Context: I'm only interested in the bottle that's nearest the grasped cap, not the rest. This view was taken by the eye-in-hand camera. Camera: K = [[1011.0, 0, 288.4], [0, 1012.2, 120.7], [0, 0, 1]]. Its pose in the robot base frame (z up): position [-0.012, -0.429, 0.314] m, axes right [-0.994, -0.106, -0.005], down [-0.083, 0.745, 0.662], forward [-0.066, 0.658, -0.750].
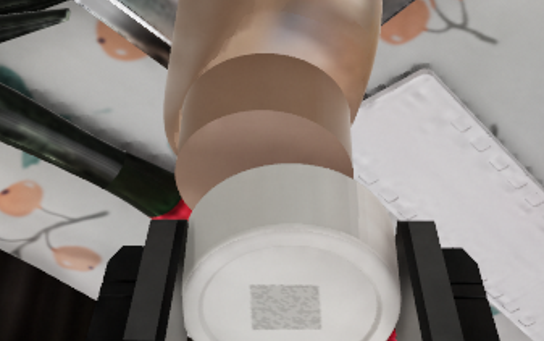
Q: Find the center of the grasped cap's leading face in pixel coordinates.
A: [289, 243]
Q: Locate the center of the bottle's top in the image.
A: [264, 178]
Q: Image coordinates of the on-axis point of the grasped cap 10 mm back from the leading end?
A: [289, 280]
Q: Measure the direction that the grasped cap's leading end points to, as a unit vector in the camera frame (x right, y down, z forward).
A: [0.00, -0.60, 0.80]
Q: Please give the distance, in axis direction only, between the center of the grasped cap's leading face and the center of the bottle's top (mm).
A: 14.4
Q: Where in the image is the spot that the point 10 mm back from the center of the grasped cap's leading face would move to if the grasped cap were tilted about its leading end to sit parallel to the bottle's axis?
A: [289, 283]
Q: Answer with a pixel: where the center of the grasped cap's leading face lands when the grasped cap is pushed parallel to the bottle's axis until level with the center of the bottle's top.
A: [289, 191]
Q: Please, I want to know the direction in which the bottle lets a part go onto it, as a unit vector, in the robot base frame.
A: [0.00, 0.00, -1.00]
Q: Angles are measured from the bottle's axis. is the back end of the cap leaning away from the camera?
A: no
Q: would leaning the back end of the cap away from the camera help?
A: yes
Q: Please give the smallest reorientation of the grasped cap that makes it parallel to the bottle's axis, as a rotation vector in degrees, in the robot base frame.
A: [-5, 0, 0]
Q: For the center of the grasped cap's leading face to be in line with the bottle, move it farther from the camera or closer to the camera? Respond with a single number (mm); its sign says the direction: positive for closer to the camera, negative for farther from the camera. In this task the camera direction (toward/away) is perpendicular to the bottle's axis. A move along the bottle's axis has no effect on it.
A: 3.6
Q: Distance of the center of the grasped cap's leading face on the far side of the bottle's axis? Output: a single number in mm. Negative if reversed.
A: 3.6
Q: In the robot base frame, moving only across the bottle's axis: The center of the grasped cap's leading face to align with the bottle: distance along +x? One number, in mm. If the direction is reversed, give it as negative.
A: 5.6
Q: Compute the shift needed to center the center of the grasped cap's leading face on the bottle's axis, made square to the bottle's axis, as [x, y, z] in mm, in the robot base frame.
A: [5.6, -3.1, 0.0]
